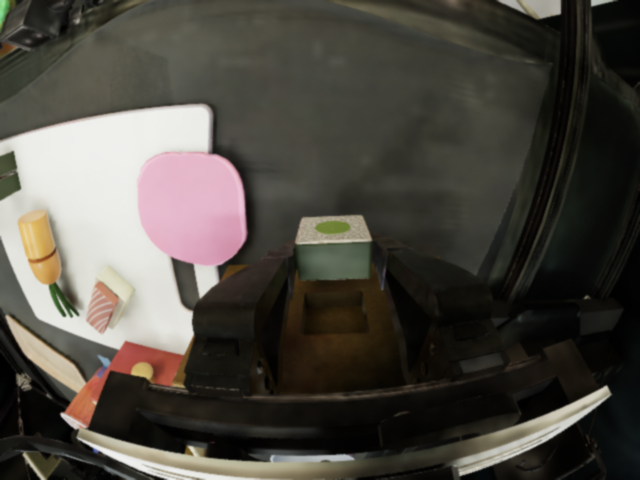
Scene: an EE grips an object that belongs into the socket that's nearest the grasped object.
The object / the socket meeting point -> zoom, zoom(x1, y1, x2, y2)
zoom(270, 190, 440, 360)
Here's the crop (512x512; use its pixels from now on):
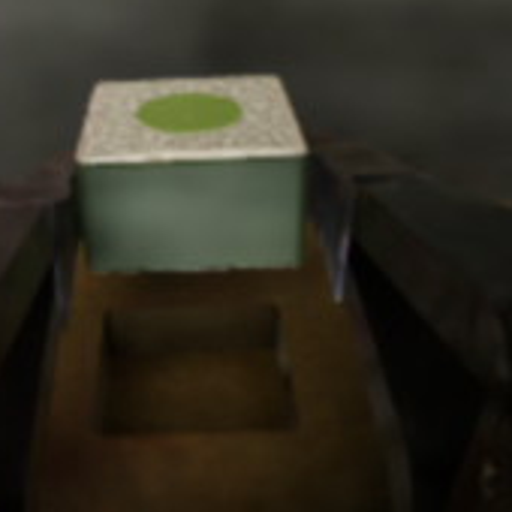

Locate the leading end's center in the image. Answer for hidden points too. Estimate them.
(192, 214)

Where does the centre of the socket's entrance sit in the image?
(193, 365)

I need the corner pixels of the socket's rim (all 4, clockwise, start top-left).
(103, 309), (280, 302), (300, 428), (89, 436)

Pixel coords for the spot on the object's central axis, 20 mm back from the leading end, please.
(189, 118)

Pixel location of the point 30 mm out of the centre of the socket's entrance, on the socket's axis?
(188, 241)

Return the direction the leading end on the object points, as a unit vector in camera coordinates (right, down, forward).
[0.05, 0.88, 0.47]

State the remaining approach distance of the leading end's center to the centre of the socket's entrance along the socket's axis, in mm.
30.3 mm

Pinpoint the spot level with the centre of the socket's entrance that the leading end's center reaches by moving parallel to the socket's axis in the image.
(196, 337)

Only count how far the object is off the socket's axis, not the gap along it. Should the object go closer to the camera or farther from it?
Closer

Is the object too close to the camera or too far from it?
Too far

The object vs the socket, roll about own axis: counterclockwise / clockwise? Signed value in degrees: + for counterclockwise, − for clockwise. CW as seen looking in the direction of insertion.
0
